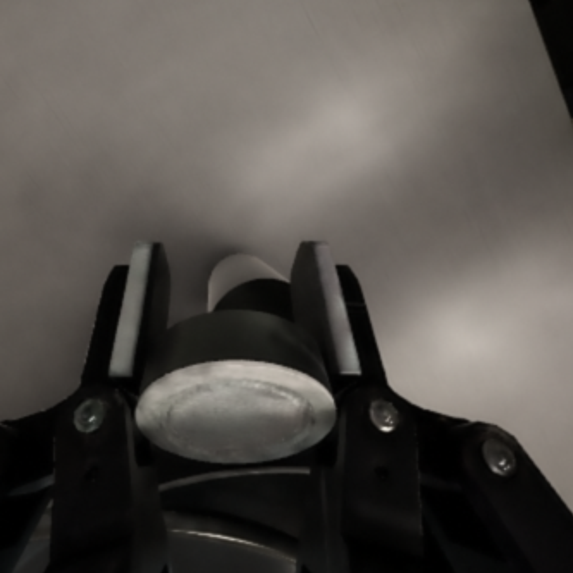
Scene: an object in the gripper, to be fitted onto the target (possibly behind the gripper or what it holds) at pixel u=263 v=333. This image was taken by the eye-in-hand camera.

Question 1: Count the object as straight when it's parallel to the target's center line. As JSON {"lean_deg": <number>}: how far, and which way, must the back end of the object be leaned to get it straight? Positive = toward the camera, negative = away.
{"lean_deg": 26.2}
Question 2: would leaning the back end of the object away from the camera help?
no
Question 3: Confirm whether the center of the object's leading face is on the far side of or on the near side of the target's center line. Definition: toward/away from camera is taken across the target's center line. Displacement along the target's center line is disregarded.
Near side
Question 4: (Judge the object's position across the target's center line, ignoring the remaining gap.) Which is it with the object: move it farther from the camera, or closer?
Move it farther from the camera, 7.3 mm.
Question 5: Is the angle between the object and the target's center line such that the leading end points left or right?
Right
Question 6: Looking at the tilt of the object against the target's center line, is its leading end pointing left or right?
Right
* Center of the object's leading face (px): (233, 371)
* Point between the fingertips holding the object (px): (232, 255)
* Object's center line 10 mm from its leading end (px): (234, 411)
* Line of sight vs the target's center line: 22.6°
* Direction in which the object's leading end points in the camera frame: [0.01, -0.64, 0.77]
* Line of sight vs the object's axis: 55.3°
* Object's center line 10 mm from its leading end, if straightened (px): (237, 394)
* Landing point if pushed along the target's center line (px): (227, 323)
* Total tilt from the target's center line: 28.0°
